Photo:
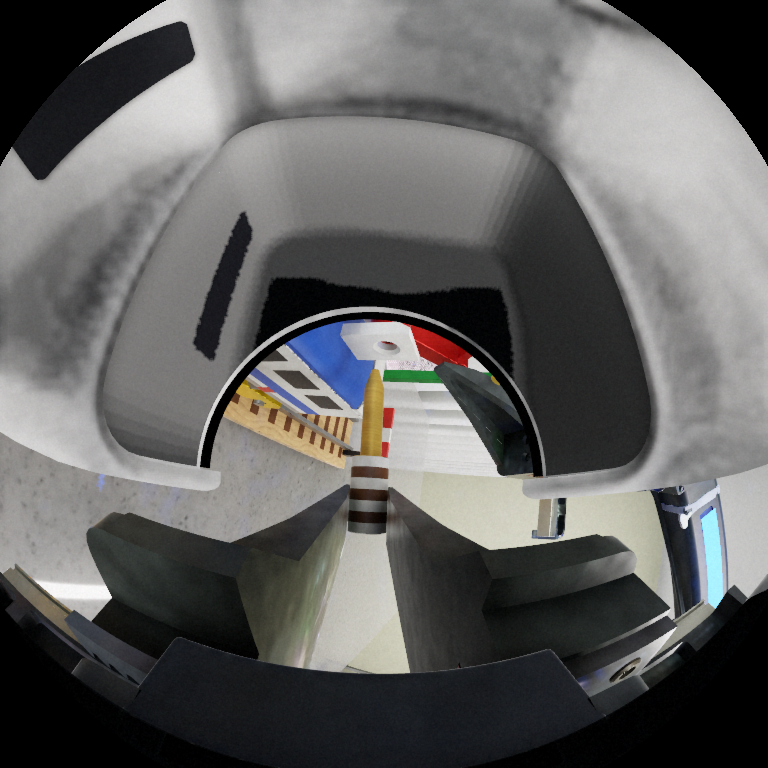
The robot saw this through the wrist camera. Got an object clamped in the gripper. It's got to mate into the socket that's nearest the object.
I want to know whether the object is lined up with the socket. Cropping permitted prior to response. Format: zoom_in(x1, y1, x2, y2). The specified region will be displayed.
zoom_in(320, 310, 470, 460)
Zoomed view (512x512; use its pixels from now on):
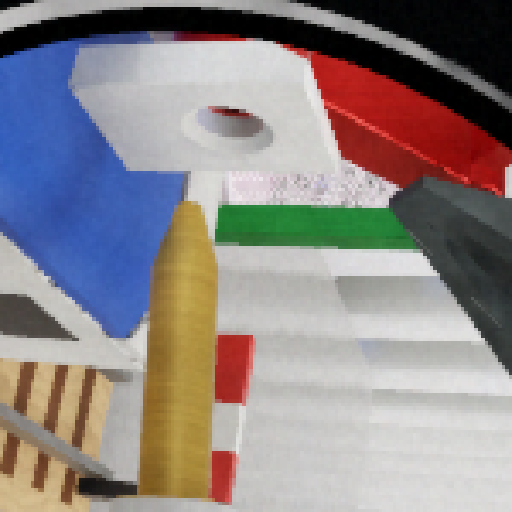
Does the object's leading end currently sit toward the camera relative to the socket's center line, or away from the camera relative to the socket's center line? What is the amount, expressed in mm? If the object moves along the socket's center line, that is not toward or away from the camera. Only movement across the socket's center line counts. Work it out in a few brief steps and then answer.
Leading end at (189, 207), socket at (228, 130)
Gap along the axis ≈ 10.5 mm
Pushed straight in, it lands at (205, 131)
Its miss has a component of 5.8 px away from the camera
Scale that way ≈ 3.82 px/mm
Offset = 5.8 / 3.82 = 1.5 mm
Final answer: 1.5 mm away
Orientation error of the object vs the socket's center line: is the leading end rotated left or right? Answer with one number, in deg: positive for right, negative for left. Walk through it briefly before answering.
Leading end at (189, 207)
30 mm back along its center line: (175, 455)
If it were straight, that would be at (139, 451)
The difference has a component of 35.6 px right
At about 9.04 px/mm, that's 35.6 / 9.04 = 3.9 mm
Its rear end leans asin(3.9 / 30) = 7° that way, so its leading end points left
Final answer: -7
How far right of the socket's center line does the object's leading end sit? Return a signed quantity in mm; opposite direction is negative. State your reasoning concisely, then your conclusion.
Leading end at (189, 207), socket at (228, 130)
Gap along the axis ≈ 10.5 mm
Pushed straight in, it lands at (205, 131)
Its miss has a component of 23.0 px left
Scale that way ≈ 8.11 px/mm
Offset = 23.0 / 8.11 = 2.8 mm
Final answer: -2.8
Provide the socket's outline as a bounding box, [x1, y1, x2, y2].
[188, 109, 269, 149]
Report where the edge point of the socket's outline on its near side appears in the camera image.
(233, 110)
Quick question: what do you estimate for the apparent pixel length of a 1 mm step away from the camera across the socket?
3.9
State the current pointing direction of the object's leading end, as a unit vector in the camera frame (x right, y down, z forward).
[0.04, -0.93, 0.37]
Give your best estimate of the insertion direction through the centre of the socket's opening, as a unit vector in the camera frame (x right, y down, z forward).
[0.17, -0.91, 0.37]
